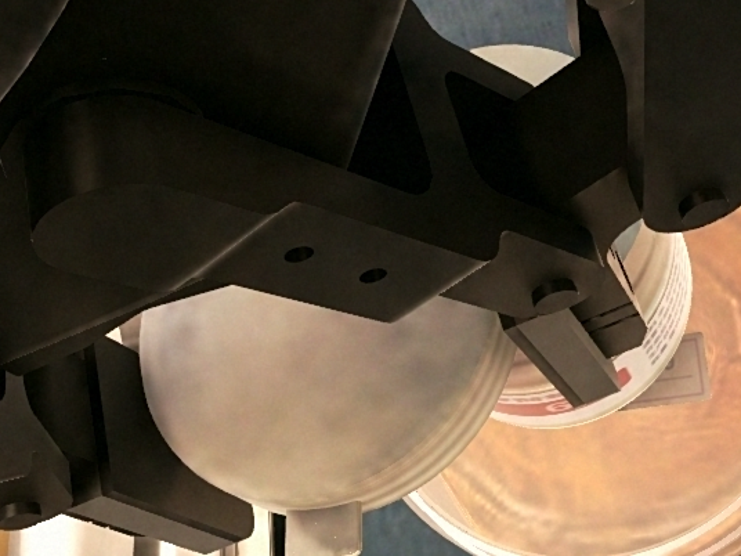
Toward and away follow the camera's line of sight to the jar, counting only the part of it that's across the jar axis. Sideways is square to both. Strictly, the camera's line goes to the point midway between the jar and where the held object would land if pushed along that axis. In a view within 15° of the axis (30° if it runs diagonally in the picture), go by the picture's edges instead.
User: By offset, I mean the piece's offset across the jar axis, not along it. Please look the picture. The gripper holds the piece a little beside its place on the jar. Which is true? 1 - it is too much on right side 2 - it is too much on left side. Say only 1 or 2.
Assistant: 2
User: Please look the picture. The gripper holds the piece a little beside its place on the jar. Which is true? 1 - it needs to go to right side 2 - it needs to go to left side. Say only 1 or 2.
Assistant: 1
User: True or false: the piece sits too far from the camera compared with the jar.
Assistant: False
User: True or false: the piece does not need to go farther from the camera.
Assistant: False
